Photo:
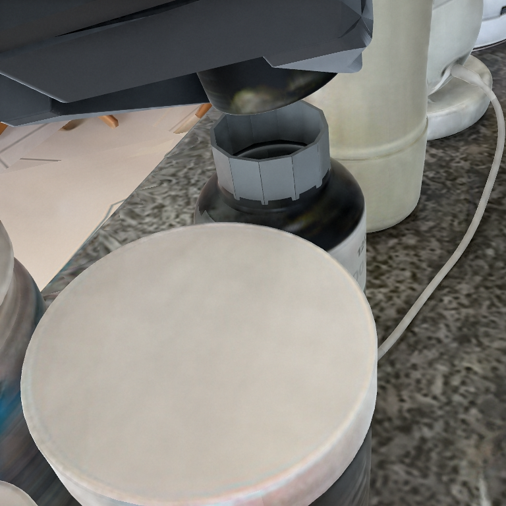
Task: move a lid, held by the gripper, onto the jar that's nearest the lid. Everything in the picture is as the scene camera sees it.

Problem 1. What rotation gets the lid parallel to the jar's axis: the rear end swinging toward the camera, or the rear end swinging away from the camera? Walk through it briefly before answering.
If it were straight, the lid would be seen about 64° from end-on
It's seen about 66° from end-on
Its rear end leans 66 - 64 = 2° away from the camera, so its leading end points toward the camera
So: toward

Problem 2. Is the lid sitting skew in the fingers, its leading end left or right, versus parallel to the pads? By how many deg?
Can't tell exactly from this view: somewhere between 7° left and 40° right. A closer look or another angle would help.

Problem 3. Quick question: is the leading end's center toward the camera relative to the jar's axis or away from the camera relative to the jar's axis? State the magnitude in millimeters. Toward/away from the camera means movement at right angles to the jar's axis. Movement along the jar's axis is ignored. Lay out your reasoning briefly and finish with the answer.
Leading end at [278, 74], jar at [267, 127]
Gap along the axis ≈ 20.0 mm
Pushed straight on, it lands at [283, 129]
Its miss has a component of 3.7 px toward the camera
Scale that way ≈ 1.54 px/mm
Offset = 3.7 / 1.54 = 2.4 mm
So: toward, 2.4 mm

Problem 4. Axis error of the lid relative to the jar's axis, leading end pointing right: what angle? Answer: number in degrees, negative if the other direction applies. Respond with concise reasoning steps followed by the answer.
Leading end at [278, 74]
10 mm back along its center line: [267, 45]
If it were straight, that would be at [274, 43]
The difference has a component of 7.4 px left
At about 3.28 px/mm, that's 7.4 / 3.28 = 2.3 mm
Its rear end leans asin(2.3 / 10) = 13° that way, so its leading end points right
So: 13

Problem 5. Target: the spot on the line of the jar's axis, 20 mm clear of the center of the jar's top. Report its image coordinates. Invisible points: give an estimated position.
[260, 73]

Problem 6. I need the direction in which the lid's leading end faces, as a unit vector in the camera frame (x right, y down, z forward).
[0.35, 0.70, 0.62]
